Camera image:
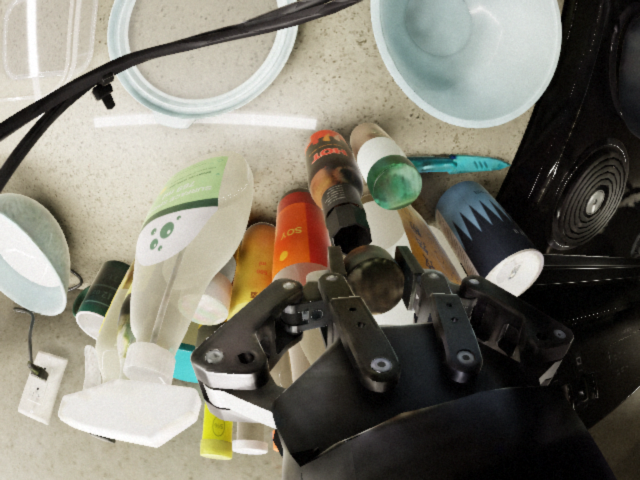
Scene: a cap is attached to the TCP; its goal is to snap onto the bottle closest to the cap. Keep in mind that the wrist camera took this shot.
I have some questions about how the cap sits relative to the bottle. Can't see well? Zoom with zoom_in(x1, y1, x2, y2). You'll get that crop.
zoom_in(290, 180, 450, 340)
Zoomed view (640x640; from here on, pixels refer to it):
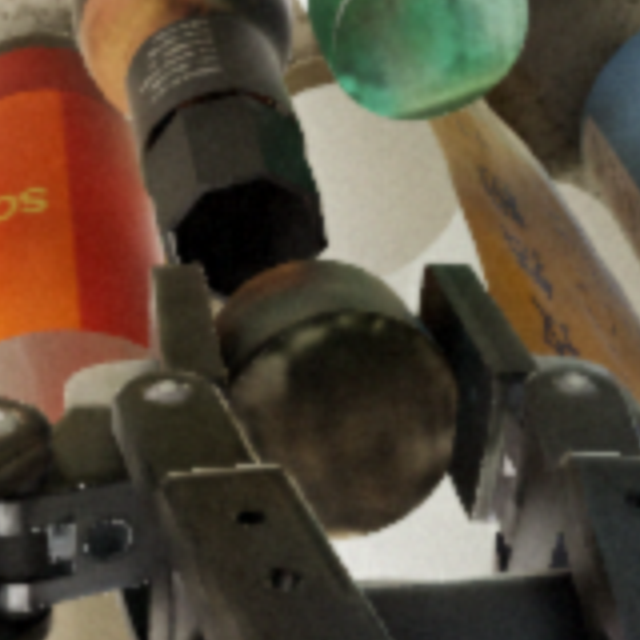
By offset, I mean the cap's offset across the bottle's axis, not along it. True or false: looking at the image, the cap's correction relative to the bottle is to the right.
False
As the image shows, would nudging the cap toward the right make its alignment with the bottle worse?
Yes
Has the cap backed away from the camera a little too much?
Yes
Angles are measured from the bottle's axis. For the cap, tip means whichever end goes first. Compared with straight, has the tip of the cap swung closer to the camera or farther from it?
farther
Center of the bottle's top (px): (245, 239)
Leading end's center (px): (311, 366)
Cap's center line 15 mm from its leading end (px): (328, 405)
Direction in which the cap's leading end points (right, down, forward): [-0.01, -0.26, 0.96]
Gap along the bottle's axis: 2.5 cm
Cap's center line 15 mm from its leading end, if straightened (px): (332, 442)
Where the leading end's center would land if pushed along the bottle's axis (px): (280, 256)
